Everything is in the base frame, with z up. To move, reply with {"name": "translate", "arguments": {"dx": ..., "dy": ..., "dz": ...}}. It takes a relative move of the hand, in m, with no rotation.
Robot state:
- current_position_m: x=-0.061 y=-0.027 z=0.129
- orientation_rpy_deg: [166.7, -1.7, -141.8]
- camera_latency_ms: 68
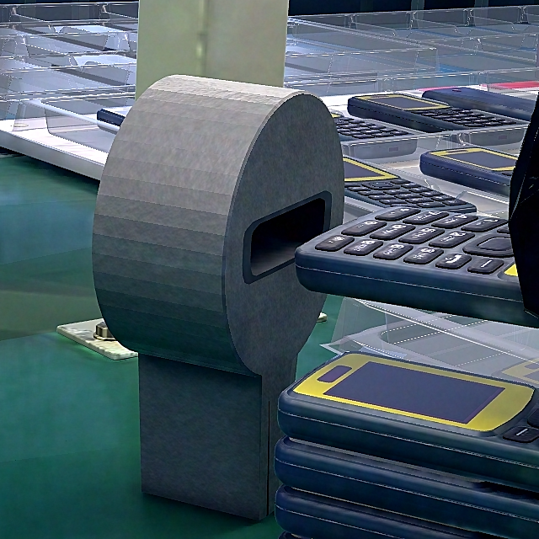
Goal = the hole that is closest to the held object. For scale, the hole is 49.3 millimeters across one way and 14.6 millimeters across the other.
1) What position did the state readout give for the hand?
x=-0.061 y=-0.027 z=0.129
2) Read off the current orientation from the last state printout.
[166.7, -1.7, -141.8]
